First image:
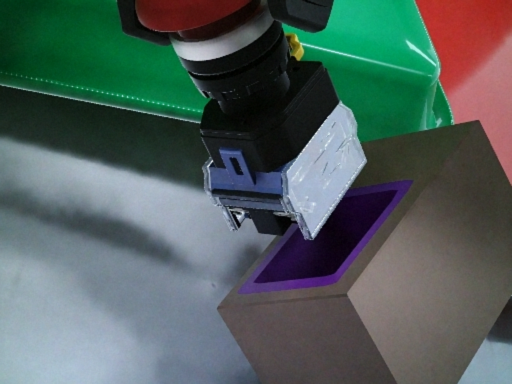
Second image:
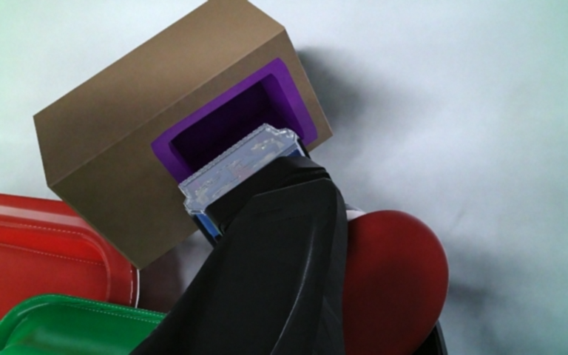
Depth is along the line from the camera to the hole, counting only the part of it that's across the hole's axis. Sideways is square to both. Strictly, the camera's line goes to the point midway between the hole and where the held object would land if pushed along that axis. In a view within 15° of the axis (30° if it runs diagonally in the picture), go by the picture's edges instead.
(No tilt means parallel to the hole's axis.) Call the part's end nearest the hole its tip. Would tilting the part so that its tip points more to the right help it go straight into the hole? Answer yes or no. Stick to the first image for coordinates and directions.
yes
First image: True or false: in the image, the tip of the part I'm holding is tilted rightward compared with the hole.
False
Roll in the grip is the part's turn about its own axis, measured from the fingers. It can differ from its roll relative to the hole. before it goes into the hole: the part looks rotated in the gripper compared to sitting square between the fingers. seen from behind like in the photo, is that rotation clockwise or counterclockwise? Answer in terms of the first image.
clockwise
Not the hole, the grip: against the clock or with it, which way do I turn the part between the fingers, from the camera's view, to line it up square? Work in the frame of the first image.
against
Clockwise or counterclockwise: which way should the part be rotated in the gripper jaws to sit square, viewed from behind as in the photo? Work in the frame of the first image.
Counterclockwise
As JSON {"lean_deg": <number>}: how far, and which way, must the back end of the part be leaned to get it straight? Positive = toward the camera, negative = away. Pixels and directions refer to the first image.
{"lean_deg": -13}
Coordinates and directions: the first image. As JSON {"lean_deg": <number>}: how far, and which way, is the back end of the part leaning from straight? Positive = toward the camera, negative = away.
{"lean_deg": 13}
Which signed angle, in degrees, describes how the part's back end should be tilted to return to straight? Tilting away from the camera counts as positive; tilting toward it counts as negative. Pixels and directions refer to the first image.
+13°
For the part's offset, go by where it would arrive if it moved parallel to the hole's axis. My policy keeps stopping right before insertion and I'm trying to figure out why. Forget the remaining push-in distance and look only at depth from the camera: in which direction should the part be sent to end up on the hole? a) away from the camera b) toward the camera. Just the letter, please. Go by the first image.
b
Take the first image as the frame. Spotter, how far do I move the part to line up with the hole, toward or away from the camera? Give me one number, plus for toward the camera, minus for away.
+11.9 mm
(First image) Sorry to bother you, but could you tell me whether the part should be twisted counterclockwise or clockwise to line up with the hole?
Counterclockwise
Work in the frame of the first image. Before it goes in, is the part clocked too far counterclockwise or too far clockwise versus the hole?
clockwise
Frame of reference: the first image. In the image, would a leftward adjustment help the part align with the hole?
No
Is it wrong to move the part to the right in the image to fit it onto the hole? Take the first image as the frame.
No
